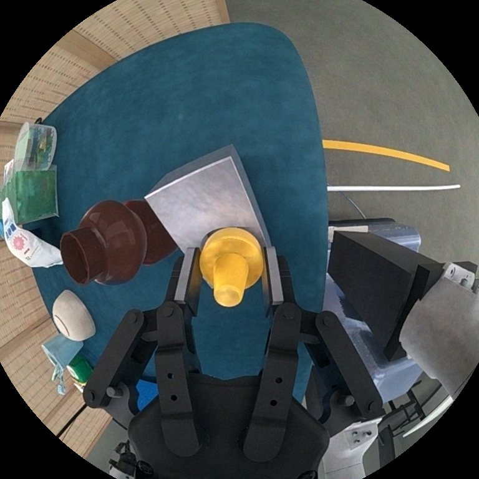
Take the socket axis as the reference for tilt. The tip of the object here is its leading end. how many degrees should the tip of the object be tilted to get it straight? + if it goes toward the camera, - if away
+15°
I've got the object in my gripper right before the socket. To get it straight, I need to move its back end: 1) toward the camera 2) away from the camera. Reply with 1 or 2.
2
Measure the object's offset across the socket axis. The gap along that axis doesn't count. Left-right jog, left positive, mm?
3.7 mm
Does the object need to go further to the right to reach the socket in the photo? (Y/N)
N
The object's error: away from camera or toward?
Toward the camera.
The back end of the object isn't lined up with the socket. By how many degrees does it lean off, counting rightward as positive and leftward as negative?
-2°
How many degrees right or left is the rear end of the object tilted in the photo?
2° left.
